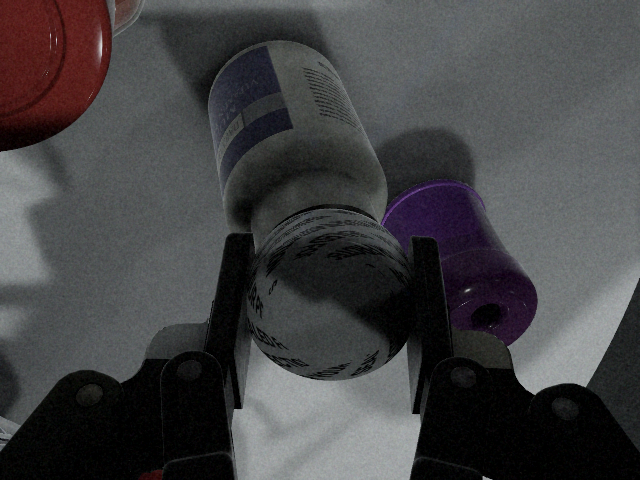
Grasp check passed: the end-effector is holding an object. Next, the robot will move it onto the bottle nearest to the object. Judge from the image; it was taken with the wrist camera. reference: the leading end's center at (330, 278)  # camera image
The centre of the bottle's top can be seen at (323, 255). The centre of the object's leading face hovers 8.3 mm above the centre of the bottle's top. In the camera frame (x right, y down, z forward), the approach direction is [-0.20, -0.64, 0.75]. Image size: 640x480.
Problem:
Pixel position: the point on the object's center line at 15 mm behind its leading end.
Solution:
(329, 310)
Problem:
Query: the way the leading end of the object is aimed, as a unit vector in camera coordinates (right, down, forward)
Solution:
[0.04, -0.45, 0.89]
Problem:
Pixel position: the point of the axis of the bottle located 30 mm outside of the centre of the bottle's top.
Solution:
(349, 342)
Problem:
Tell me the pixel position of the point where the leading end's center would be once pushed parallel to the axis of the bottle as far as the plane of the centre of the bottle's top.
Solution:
(324, 256)
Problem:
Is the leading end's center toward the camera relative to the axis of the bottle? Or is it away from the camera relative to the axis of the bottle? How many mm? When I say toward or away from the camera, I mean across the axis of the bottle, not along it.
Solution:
away, 0.3 mm
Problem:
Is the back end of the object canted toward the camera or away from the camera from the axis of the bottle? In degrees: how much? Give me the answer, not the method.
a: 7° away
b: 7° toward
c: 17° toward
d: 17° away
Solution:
c
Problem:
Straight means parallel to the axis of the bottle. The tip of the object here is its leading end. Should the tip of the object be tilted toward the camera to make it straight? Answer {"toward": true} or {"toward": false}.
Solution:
{"toward": true}
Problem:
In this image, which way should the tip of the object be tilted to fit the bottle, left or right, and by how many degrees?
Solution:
Left, 10 degrees
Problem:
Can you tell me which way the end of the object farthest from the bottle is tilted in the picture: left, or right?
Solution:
Left
